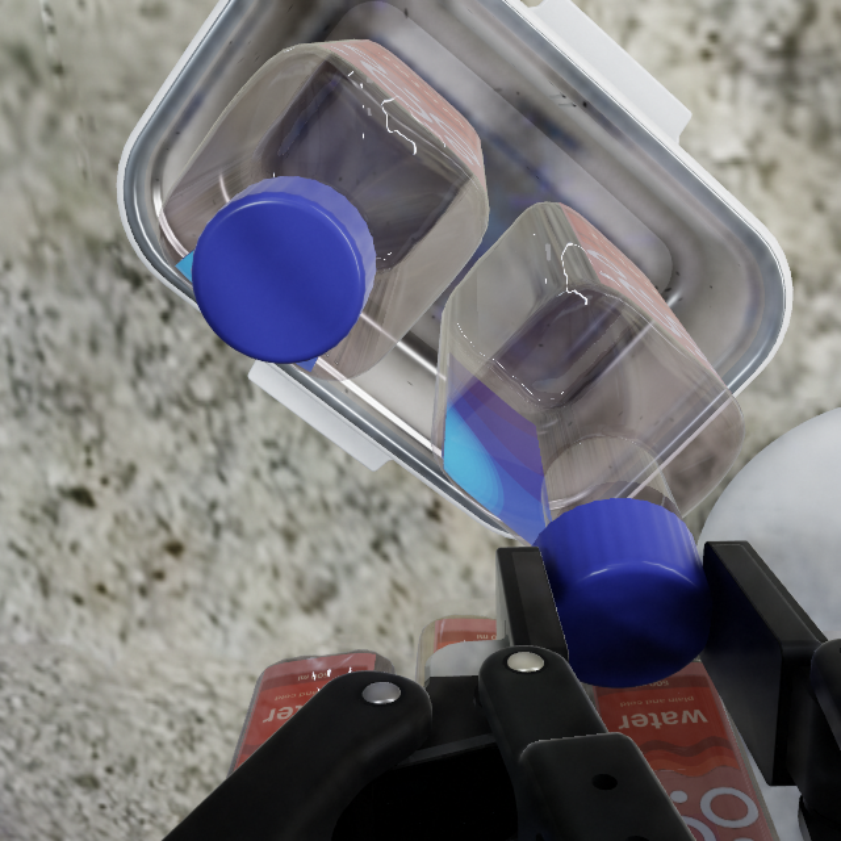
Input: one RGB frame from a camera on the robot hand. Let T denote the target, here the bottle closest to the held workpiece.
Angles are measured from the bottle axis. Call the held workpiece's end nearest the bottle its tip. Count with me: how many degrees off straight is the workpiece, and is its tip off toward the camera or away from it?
12 degrees, toward the camera.

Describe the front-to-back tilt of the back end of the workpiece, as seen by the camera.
Leaning away from the camera

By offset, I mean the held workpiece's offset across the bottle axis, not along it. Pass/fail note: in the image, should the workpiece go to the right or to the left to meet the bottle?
To the right
